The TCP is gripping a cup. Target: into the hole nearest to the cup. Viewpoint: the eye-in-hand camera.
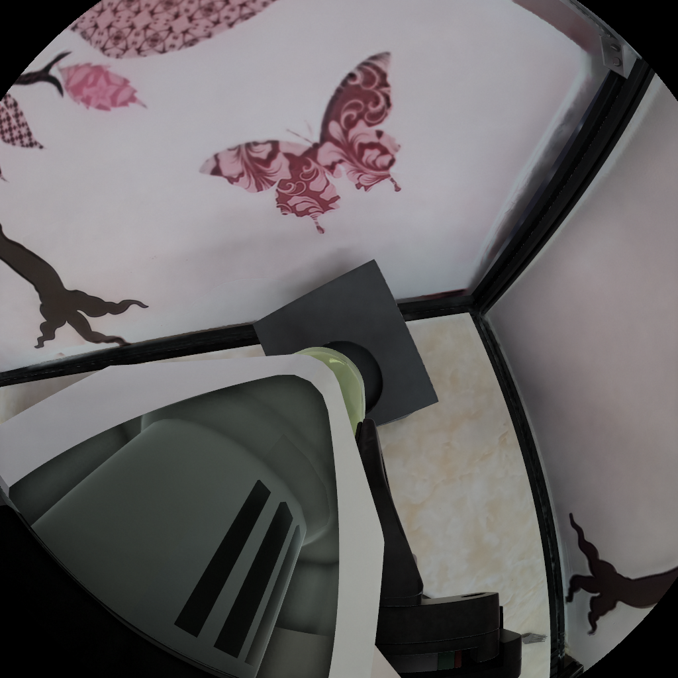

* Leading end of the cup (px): (322, 386)
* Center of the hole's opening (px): (341, 381)
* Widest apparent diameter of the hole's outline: 82 px
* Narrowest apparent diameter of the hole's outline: 77 px
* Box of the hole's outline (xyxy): [303, 340, 382, 420]
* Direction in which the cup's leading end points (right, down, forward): [0.22, -0.27, 0.94]

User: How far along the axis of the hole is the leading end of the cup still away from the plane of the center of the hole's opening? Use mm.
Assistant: Hard to tell at this size: roughly 20 to 44 mm. A closer look would settle it.
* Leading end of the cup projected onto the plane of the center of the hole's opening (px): (332, 379)

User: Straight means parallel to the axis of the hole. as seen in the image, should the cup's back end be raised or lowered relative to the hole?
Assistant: it should be raised.

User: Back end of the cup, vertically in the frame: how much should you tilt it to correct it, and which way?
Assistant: 12°, up

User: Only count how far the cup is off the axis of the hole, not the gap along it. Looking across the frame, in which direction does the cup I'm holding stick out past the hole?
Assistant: To the left.

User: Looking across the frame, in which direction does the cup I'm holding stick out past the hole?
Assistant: To the left.

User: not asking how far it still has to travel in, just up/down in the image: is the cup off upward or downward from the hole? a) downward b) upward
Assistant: b

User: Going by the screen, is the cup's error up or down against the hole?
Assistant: The error is up on the screen.

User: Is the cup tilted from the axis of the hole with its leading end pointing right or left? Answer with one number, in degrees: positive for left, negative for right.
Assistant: 2

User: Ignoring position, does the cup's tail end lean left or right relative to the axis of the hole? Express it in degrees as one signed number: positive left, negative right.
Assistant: -2
